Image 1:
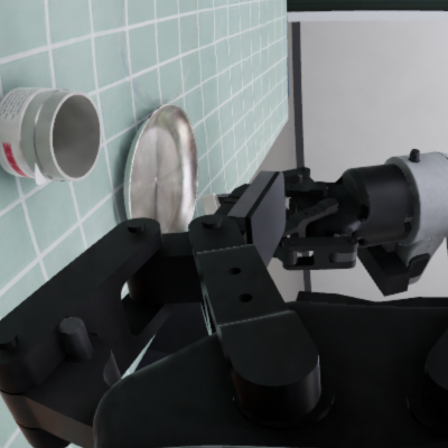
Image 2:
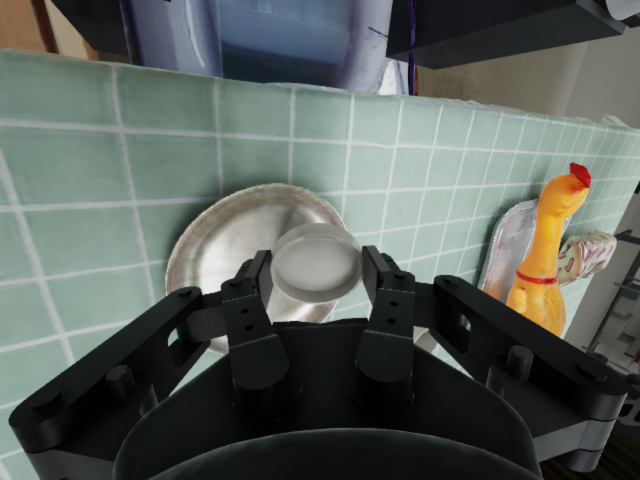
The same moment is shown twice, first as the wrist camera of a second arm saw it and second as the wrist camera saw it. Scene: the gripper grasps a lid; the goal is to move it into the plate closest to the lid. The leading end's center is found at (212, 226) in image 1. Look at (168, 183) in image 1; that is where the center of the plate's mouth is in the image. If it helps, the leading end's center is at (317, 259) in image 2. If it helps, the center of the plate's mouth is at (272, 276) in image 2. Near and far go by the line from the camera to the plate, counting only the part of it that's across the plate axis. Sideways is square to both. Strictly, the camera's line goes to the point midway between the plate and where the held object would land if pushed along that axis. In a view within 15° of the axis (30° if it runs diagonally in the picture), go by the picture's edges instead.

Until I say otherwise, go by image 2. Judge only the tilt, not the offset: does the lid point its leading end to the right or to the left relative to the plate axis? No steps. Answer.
right
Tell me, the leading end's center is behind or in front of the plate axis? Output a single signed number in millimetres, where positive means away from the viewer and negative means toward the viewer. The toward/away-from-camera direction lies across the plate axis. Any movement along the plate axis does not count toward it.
-16.7
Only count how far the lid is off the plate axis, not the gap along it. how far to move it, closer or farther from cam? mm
farther, 16.7 mm
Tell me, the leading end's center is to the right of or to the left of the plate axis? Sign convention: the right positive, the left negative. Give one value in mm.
28.4
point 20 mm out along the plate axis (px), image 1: (188, 185)
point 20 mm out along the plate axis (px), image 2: (282, 289)
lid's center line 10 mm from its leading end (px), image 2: (317, 271)
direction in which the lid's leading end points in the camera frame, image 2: [-0.05, -0.59, 0.81]
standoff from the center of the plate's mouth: 43.0 mm
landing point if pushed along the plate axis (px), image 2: (288, 235)
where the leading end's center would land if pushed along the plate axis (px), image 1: (167, 221)
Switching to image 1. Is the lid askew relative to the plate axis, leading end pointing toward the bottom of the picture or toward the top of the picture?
down
